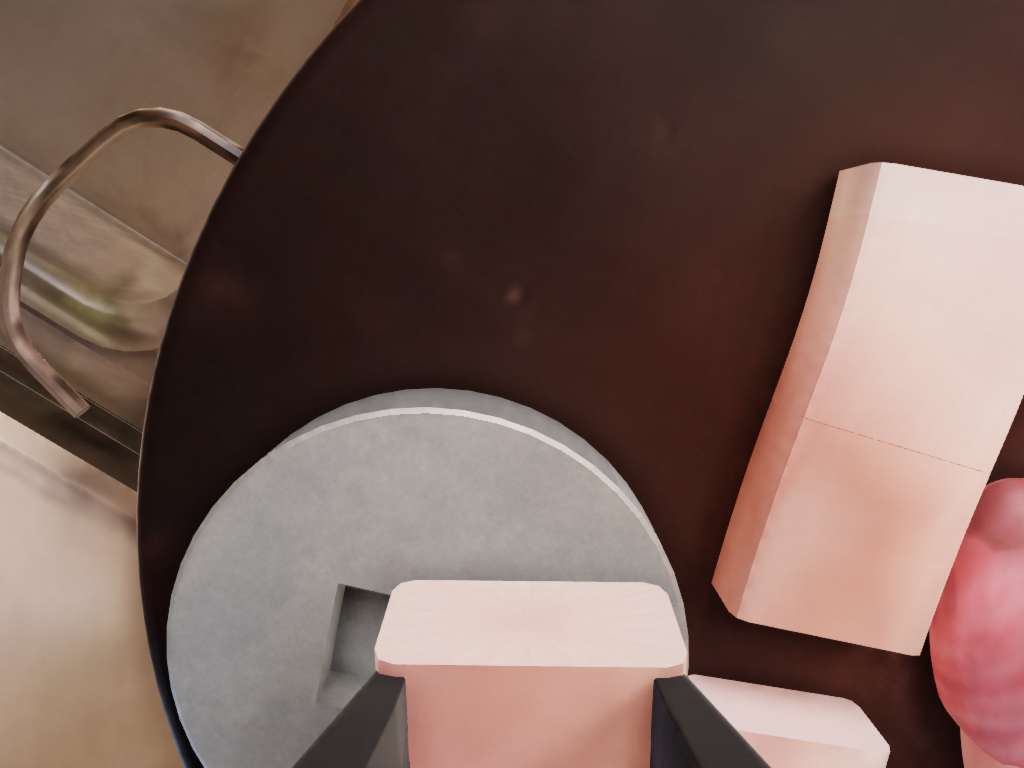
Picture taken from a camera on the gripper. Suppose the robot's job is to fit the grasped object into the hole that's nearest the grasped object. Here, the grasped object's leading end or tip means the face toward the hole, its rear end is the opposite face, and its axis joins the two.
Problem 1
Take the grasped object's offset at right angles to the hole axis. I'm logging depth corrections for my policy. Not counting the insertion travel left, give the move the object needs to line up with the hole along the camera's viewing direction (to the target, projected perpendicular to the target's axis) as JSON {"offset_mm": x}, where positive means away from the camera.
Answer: {"offset_mm": 22}
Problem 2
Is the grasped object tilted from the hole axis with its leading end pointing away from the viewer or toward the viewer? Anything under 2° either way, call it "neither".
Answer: Toward
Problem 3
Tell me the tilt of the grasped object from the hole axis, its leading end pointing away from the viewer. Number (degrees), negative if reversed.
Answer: -7
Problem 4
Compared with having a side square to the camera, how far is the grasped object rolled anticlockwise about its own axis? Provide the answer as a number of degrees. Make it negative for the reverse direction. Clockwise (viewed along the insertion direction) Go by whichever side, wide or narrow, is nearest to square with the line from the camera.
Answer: 0
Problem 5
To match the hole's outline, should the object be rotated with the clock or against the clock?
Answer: with
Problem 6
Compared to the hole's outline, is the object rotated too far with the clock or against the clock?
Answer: against
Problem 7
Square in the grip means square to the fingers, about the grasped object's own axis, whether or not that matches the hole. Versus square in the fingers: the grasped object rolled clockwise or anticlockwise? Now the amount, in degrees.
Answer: Anticlockwise, 1°
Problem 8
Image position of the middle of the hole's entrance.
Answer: [427, 664]
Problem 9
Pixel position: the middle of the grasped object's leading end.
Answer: [530, 651]
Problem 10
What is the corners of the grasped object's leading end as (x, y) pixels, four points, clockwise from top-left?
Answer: [398, 579], [659, 577], [654, 719], [409, 720]
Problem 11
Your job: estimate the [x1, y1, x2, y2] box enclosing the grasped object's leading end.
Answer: [398, 577, 659, 720]
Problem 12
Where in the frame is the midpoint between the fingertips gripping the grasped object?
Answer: [528, 685]
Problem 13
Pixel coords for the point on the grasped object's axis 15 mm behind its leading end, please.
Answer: [531, 724]
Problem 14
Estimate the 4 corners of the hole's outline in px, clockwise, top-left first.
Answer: [337, 583], [542, 624], [513, 741], [315, 702]
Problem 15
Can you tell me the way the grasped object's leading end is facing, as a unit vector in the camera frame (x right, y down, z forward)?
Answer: [0.01, -0.29, 0.96]
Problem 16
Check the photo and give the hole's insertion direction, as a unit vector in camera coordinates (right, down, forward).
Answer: [0.00, -0.18, 0.98]
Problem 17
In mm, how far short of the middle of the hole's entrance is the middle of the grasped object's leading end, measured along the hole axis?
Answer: 30 mm
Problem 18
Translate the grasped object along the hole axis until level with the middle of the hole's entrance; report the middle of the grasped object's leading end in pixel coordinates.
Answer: [526, 568]
